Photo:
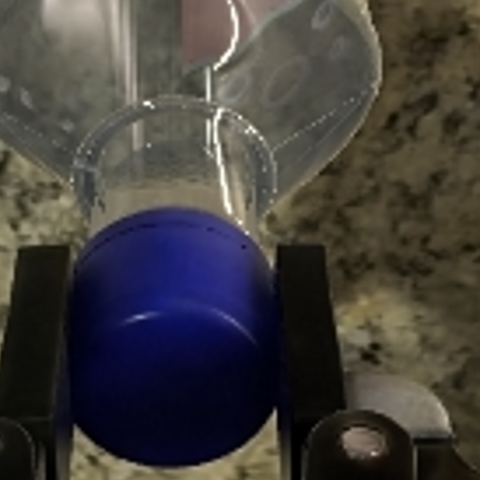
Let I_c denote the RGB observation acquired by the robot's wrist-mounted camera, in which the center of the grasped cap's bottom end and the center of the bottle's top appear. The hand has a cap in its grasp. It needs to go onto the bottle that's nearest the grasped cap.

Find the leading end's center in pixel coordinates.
(171, 295)
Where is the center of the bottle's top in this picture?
(174, 266)
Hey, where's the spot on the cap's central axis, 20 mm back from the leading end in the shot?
(170, 384)
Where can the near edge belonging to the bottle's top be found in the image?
(174, 197)
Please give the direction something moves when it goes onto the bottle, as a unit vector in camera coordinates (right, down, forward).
[-0.02, -0.59, 0.81]
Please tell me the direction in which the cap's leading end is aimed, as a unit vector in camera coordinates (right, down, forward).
[-0.02, -0.52, 0.85]
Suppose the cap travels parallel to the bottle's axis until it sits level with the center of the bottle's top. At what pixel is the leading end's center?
(171, 276)
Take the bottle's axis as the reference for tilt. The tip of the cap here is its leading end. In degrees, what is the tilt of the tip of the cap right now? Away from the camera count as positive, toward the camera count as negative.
+5°
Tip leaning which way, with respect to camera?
Away from the camera.
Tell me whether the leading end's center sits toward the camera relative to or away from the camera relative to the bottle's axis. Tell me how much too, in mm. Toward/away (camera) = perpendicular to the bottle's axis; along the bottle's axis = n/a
away, 2 mm
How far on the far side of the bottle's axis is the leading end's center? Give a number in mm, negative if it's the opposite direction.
2
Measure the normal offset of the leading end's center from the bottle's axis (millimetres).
2 mm
